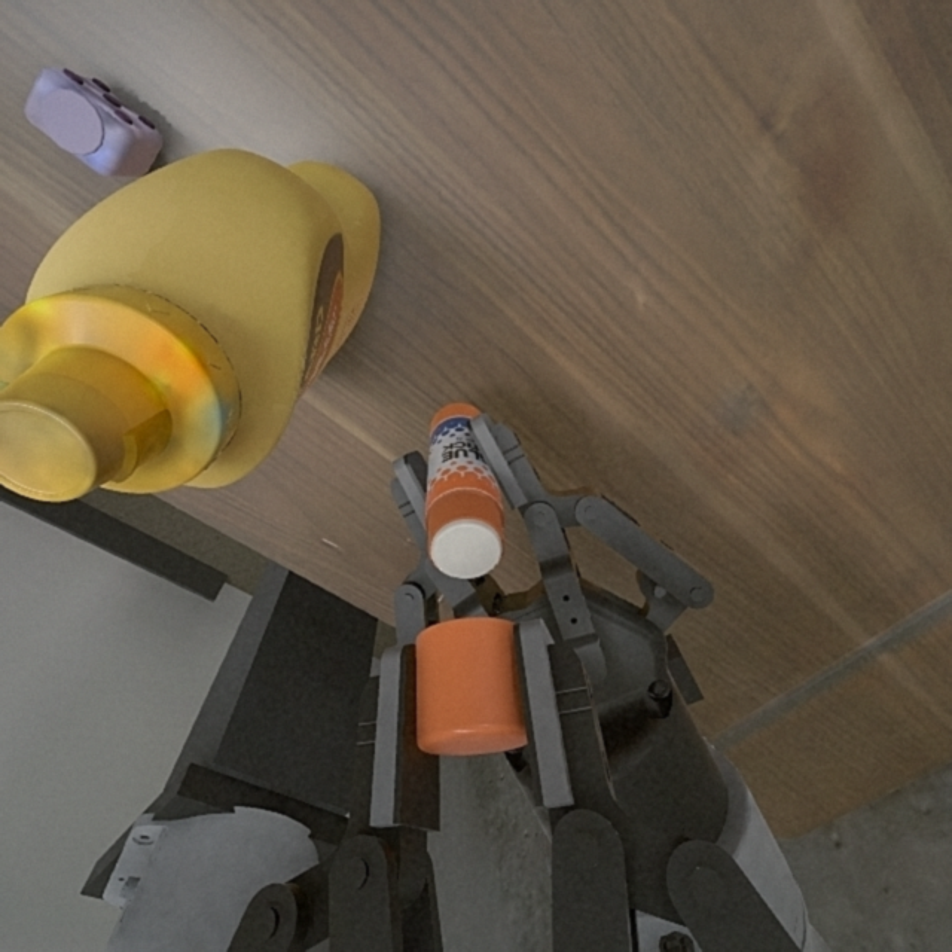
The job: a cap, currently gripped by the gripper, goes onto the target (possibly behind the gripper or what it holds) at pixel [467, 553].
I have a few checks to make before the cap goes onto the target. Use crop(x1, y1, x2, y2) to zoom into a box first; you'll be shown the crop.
crop(310, 450, 720, 860)
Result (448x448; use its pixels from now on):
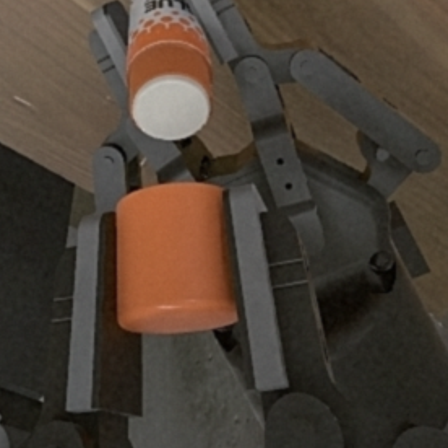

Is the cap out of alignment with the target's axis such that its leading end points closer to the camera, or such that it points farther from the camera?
Closer
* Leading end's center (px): [175, 204]
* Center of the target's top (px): [172, 112]
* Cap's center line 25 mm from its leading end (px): [183, 324]
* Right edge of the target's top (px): [211, 109]
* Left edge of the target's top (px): [132, 115]
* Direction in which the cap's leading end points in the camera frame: [-0.08, -0.79, 0.60]
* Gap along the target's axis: 35.0 mm
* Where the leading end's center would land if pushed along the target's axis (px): [168, 111]
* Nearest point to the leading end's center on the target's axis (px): [179, 206]
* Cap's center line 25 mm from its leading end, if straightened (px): [182, 304]
